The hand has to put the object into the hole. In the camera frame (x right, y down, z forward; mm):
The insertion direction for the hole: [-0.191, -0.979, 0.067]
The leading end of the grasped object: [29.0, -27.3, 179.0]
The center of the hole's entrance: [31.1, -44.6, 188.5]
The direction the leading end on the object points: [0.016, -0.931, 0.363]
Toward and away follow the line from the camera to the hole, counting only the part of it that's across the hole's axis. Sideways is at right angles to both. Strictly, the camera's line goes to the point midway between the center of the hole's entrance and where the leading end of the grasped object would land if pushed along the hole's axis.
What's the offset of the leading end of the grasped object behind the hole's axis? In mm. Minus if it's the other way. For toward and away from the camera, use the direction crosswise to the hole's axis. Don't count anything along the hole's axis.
-9.2
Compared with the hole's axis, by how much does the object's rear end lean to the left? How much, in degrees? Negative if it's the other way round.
+8
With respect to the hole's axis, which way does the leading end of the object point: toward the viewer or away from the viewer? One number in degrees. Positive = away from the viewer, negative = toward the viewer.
+20
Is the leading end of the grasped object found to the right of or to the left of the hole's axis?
left
